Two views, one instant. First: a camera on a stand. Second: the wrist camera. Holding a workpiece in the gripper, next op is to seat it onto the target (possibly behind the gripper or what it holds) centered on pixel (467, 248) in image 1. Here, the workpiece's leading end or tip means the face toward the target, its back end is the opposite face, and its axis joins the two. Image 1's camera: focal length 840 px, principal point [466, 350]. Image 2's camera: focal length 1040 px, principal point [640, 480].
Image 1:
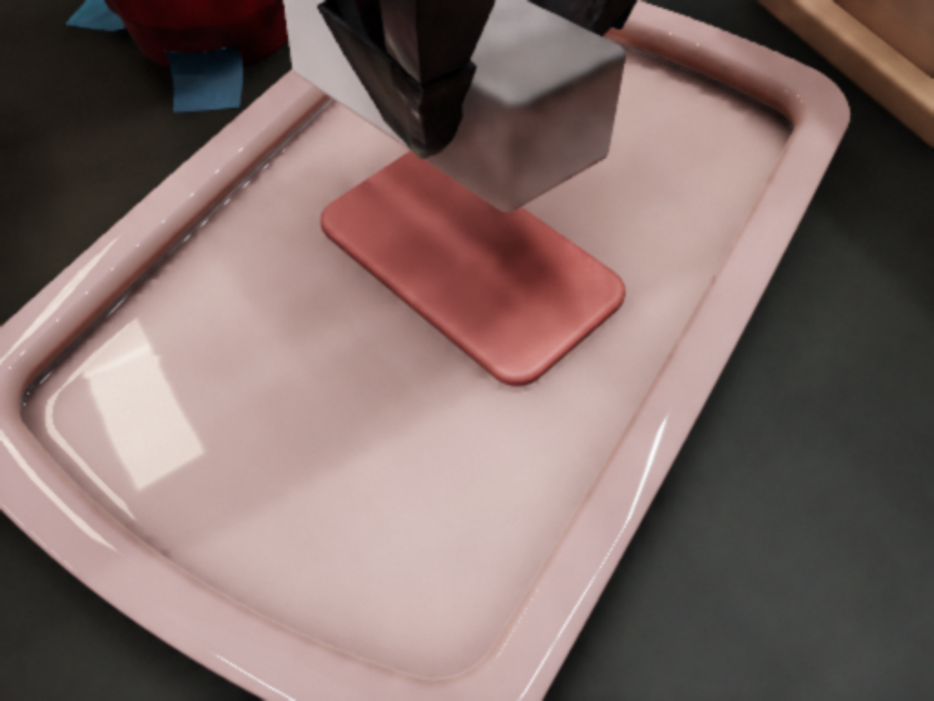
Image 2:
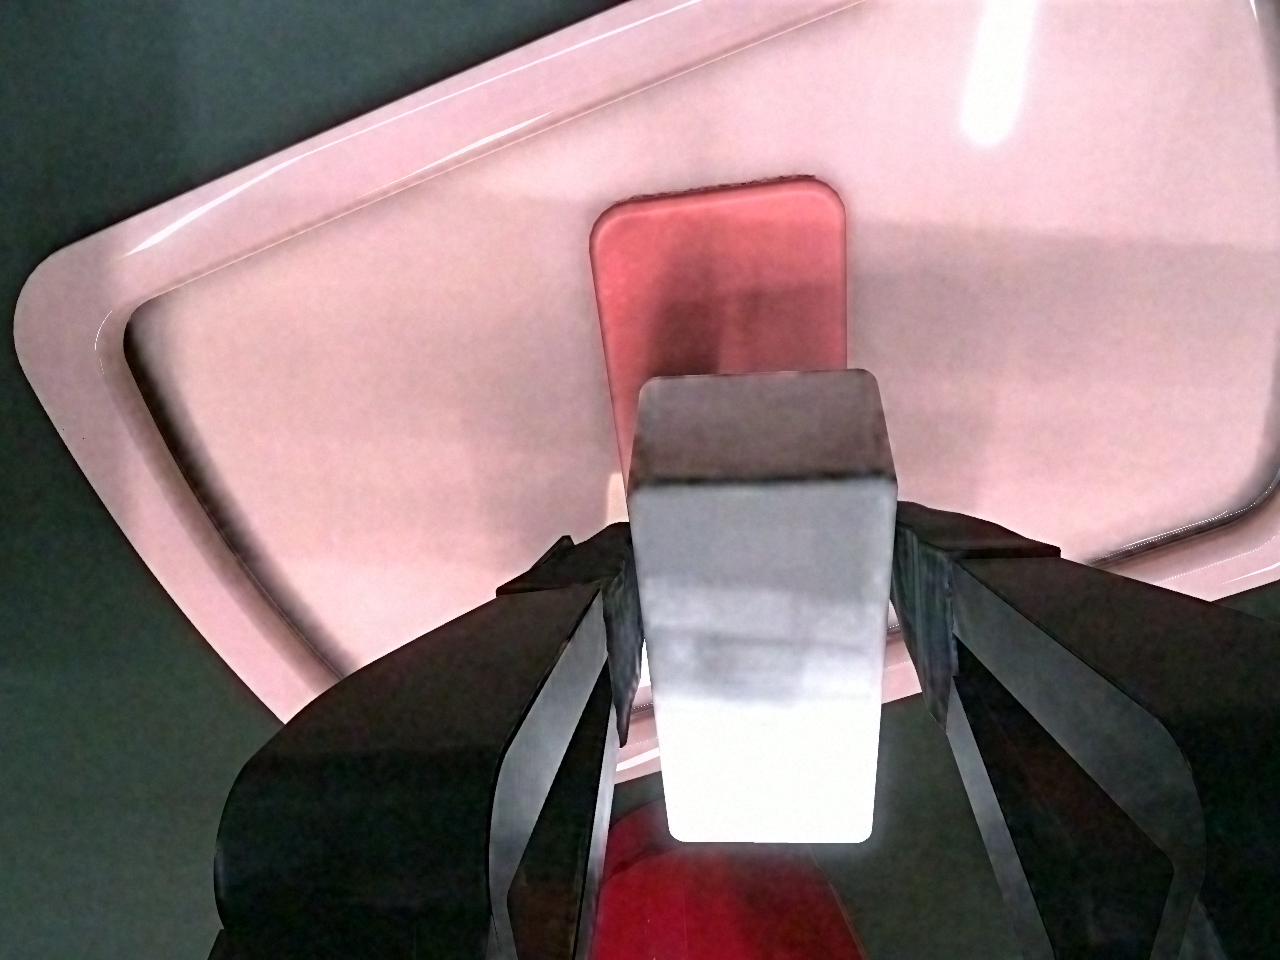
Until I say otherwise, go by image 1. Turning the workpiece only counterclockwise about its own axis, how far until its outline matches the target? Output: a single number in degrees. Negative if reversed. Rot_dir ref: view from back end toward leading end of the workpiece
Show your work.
Across its leading end, its midline runs from [389, 142] to [490, 94]
Matched to the target, that would run from [390, 143] to [489, 93]
So it's rolled about 1° clockwise
Answer: 1
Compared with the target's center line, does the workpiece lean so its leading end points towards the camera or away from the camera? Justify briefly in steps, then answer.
If it were straight, the workpiece would be seen about 50° from end-on
It's seen about 59° from end-on
Its back end leans 59 - 50 = 9° away from the camera, so its leading end points towards the camera
Answer: Towards
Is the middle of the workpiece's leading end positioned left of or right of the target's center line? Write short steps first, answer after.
Leading end at [442, 117], target at [467, 248]
Gap along the axis ≈ 37.1 mm
Pushed straight on, it lands at [448, 231]
Its miss has a component of 18.2 px left
Scale that way ≈ 3.9 px/mm
Offset = 18.2 / 3.9 = 4.7 mm
Answer: Left
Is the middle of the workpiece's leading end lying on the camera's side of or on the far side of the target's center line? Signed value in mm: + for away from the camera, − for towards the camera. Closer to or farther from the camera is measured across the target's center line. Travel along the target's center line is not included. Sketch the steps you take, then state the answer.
Image 1: leading end at [442, 117], target at [467, 248]
Image 2: leading end at [762, 564], target at [731, 404]
Let g be the gap along the axis, d the offset away from image 1's camera, and s the offset to the right in image 1
s ≈ -4.7 mm
In image 1 it looks 29.1 mm out along the axis: 0.66 g + 0.75 d + 0.01 s = 29.1
In image 2 it looks -1.8 mm across the axis (right is positive): -0.78 d - 0.63 s = -1.8
Solving: g = 37.2 mm, d = 6.1 mm
Answer: 6.1
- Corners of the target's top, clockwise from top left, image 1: [306, 214], [426, 135], [640, 285], [518, 391]
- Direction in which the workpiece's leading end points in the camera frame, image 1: [-0.02, 0.68, 0.73]
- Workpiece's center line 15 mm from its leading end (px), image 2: [764, 636]
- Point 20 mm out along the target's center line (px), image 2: [747, 463]
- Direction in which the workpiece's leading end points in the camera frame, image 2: [0.07, -0.62, 0.78]
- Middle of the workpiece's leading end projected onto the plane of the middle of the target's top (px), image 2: [730, 440]
